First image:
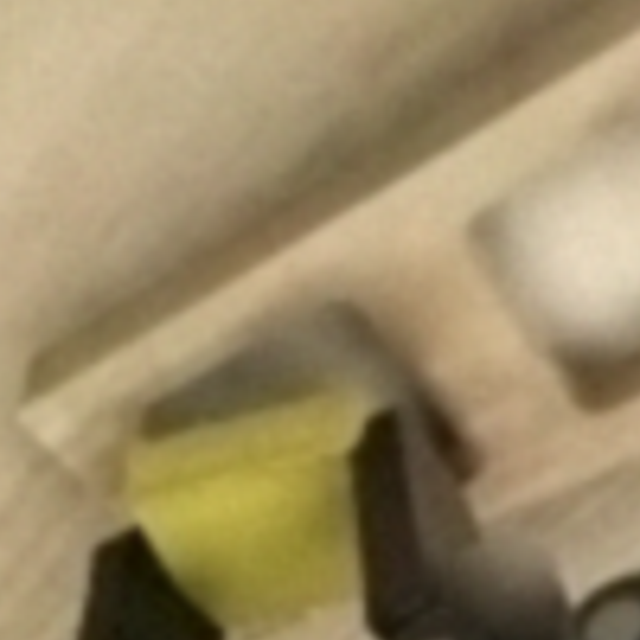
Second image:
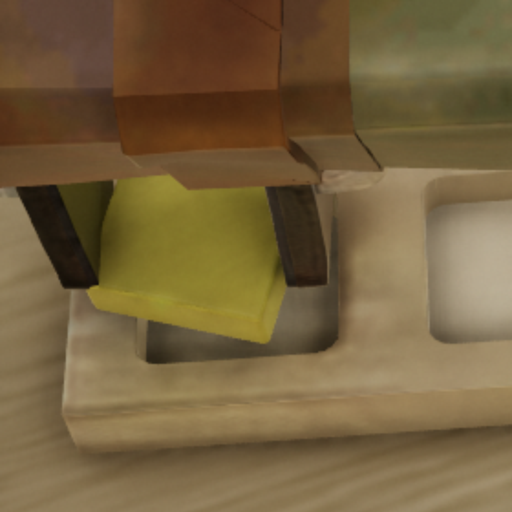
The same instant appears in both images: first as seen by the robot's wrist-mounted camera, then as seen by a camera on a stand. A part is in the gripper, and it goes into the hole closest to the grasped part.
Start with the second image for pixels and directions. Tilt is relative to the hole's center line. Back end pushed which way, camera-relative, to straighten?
Away from the camera.

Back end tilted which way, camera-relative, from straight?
Toward the camera.

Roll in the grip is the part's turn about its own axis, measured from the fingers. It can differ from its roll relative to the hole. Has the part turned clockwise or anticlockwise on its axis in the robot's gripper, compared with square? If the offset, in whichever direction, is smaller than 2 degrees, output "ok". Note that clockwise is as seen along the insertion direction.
clockwise

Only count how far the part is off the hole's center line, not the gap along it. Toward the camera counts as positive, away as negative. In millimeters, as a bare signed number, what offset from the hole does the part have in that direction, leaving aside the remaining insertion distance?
-1.7

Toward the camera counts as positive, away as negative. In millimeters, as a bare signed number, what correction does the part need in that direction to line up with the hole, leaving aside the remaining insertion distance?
1.7

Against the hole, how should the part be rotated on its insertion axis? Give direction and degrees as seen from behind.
Anticlockwise 17°
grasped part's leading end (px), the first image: [277, 486]
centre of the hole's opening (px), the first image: [308, 447]
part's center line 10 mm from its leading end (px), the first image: [281, 542]
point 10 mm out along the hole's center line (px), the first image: [309, 493]
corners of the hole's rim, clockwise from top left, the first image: [125, 418], [346, 289], [487, 475], [277, 580]
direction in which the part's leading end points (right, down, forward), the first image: [-0.05, -0.71, 0.71]
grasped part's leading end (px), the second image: [206, 252]
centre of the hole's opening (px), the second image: [238, 271]
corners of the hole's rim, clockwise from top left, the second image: [142, 194], [337, 181], [340, 352], [133, 365]
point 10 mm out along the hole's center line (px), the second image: [229, 239]
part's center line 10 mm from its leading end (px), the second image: [195, 227]
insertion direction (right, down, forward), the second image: [0.04, 0.54, 0.84]
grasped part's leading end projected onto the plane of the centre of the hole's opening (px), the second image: [211, 270]
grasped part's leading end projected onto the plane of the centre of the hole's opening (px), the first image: [277, 460]

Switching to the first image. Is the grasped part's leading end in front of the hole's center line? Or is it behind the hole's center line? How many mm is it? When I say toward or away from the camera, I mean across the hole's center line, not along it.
behind, 2.2 mm

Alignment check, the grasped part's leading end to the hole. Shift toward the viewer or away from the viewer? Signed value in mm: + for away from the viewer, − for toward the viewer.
-2.2

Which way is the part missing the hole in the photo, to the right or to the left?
It's missing it to the left.

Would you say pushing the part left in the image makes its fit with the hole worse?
Yes
